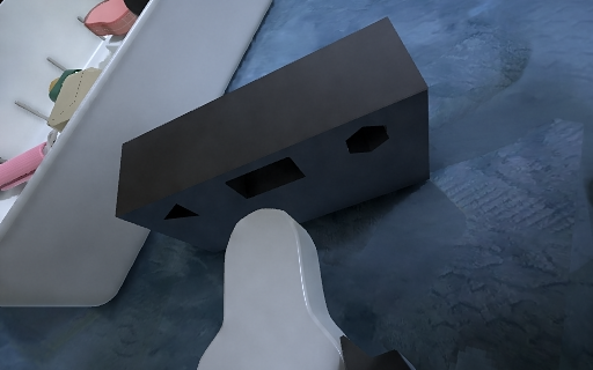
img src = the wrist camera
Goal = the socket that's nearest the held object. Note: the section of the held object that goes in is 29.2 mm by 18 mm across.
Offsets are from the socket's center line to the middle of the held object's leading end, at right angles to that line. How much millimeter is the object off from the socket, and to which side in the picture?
1.1 mm to the left
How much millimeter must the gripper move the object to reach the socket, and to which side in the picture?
1.1 mm to the right
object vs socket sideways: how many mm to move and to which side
1.1 mm, right
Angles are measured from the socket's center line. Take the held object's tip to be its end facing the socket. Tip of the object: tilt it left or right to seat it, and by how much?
Left by 6°
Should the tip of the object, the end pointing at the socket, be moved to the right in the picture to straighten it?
No
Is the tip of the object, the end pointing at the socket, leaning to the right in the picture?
Yes
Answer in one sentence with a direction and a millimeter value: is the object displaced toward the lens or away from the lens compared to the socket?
It is displaced 8.0 mm toward the lens.
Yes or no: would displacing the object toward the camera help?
No
